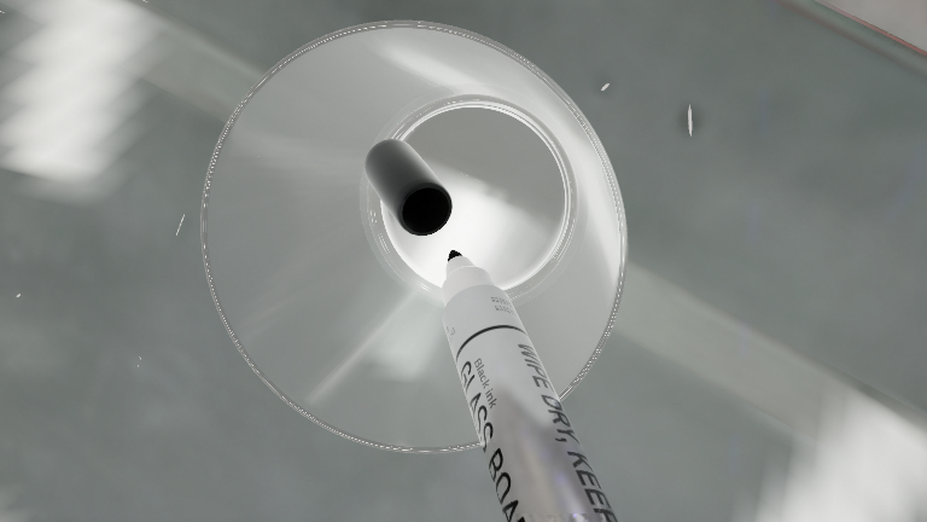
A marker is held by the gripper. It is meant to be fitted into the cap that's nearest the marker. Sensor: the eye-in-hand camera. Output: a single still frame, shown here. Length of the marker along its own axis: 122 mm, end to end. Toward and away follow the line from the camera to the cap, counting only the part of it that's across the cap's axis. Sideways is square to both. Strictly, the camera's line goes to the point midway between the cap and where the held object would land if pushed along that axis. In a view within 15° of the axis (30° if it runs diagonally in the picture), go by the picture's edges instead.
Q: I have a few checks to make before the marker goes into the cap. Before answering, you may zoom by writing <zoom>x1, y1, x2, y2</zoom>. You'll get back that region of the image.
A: <zoom>360, 160, 550, 350</zoom>
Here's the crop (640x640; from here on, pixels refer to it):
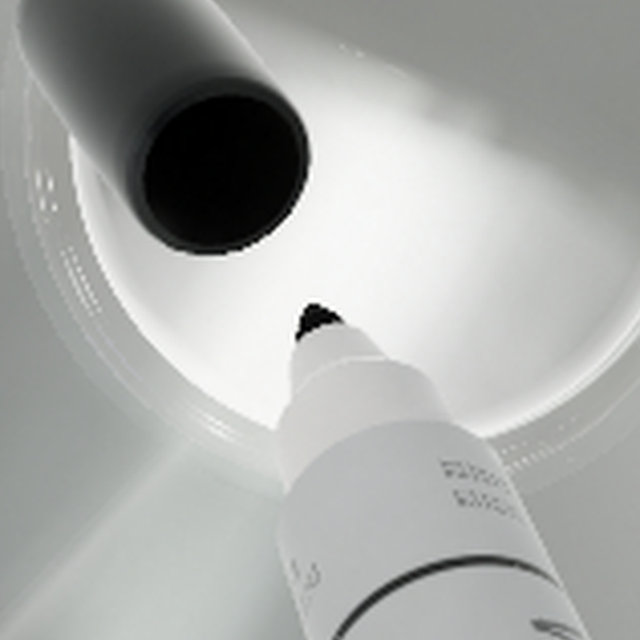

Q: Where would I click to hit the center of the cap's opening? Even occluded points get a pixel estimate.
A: [222, 171]

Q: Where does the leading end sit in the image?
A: [312, 310]

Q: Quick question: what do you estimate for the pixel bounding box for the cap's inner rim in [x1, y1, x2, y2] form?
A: [143, 94, 299, 245]

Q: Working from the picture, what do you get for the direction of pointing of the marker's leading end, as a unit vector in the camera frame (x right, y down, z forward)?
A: [-0.24, -0.56, 0.79]

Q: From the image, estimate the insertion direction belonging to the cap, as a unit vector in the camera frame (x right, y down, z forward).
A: [-0.36, -0.48, 0.80]

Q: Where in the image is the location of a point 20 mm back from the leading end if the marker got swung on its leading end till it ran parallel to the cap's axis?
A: [416, 448]

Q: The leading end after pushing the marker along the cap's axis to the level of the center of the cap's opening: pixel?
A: [242, 217]

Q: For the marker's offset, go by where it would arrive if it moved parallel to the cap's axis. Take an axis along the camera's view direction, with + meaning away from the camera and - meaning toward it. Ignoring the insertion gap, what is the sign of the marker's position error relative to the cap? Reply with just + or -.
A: +

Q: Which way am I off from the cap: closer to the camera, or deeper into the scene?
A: Deeper into the scene.

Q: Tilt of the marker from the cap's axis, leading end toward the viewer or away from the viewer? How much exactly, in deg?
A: 0°

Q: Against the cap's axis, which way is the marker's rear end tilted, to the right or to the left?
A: Left

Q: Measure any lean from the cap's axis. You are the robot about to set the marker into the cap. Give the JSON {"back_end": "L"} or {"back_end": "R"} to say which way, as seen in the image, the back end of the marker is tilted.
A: {"back_end": "L"}

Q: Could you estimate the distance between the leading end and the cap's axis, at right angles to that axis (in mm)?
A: 4.8
